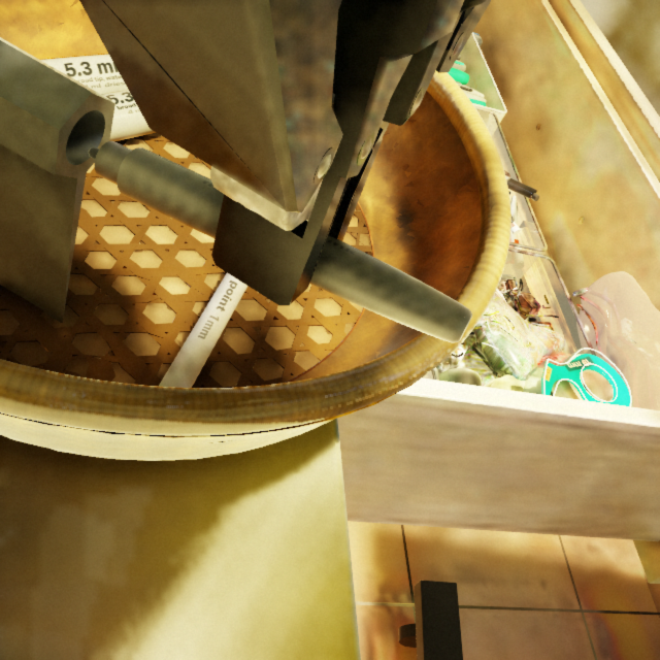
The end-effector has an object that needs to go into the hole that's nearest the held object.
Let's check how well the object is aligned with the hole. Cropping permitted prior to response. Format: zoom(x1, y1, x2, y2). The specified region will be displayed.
zoom(10, 60, 290, 340)
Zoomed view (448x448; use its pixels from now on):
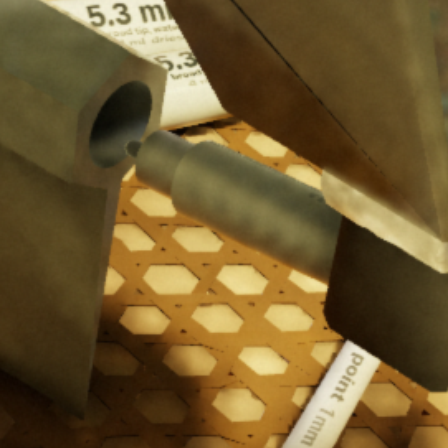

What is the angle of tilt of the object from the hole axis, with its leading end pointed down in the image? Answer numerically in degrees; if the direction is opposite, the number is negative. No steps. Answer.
3

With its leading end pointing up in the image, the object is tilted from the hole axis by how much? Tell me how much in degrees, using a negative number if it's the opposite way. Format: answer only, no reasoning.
-3

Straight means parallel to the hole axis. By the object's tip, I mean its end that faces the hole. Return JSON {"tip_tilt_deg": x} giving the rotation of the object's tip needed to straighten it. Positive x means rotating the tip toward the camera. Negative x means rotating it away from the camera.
{"tip_tilt_deg": 9}

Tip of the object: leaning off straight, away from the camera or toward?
Away
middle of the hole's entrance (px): (121, 124)
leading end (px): (127, 145)
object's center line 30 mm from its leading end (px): (289, 224)
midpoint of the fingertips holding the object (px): (424, 319)
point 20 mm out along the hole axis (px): (233, 188)
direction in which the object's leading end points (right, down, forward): [-0.87, -0.44, 0.22]
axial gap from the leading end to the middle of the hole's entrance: 1.9 mm
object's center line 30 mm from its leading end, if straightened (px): (295, 241)
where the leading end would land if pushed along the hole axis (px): (116, 139)
